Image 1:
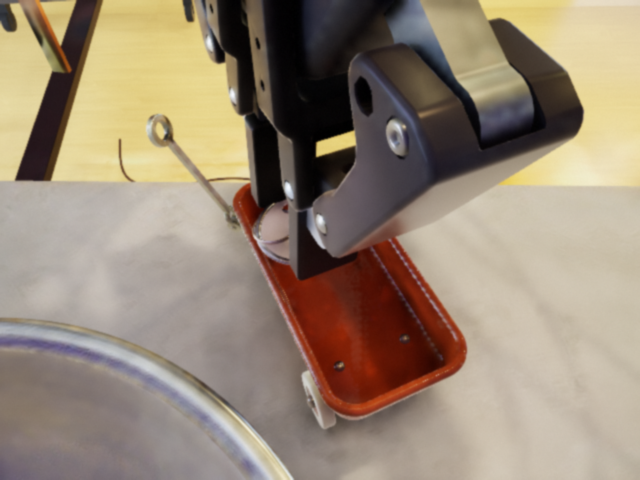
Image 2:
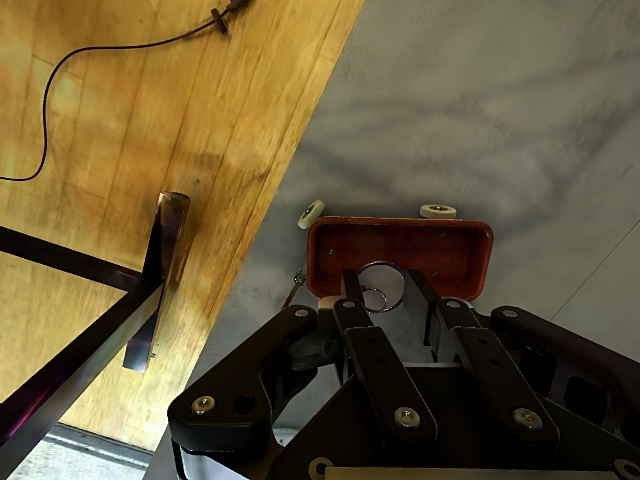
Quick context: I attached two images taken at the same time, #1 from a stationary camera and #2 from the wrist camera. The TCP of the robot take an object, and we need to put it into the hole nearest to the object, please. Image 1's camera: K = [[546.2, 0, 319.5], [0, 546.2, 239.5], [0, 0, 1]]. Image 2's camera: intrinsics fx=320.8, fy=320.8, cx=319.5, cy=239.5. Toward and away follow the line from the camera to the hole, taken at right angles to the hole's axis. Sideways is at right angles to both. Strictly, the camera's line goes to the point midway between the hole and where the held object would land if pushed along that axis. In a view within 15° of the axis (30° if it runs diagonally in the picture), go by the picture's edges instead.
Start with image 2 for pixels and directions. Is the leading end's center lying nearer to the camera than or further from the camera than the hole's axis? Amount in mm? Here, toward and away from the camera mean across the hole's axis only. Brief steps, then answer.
Image 2: leading end at [376, 286], hole at [398, 262]
Image 1: leading end at [299, 228], hole at [338, 264]
Let g be the gap along the axis, d the offset away from image 2's camera, and s the offset to the right in image 2
s ≈ -15.4 mm
In image 2 it looks 6.1 mm out along the axis: 0.45 g + 0.89 d + 0.08 s = 6.1
In image 1 it looks 11.9 mm out along the axis: 0.56 g - 0.66 d - 0.5 s = 11.9
Solving: g = 10.8 mm, d = 2.8 mm
=> 2.8 mm further

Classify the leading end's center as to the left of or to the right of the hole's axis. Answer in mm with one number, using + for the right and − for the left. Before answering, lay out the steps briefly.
Leading end at [376, 286], hole at [398, 262]
Gap along the axis ≈ 10.8 mm
Pushed straight in, it lands at [373, 277]
Its miss has a component of 27.9 px to the left
Scale that way ≈ 1.81 px/mm
Offset = 27.9 / 1.81 = 15.4 mm
=> -15.4

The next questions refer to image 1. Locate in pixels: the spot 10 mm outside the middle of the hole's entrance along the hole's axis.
[339, 248]

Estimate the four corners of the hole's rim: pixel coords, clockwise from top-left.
[234, 192], [336, 158], [469, 355], [341, 413]

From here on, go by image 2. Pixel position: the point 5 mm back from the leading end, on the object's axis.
[378, 291]

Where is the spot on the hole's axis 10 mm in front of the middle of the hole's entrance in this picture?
[402, 270]

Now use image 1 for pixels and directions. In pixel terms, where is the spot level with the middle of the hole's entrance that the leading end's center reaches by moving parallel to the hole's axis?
[300, 247]
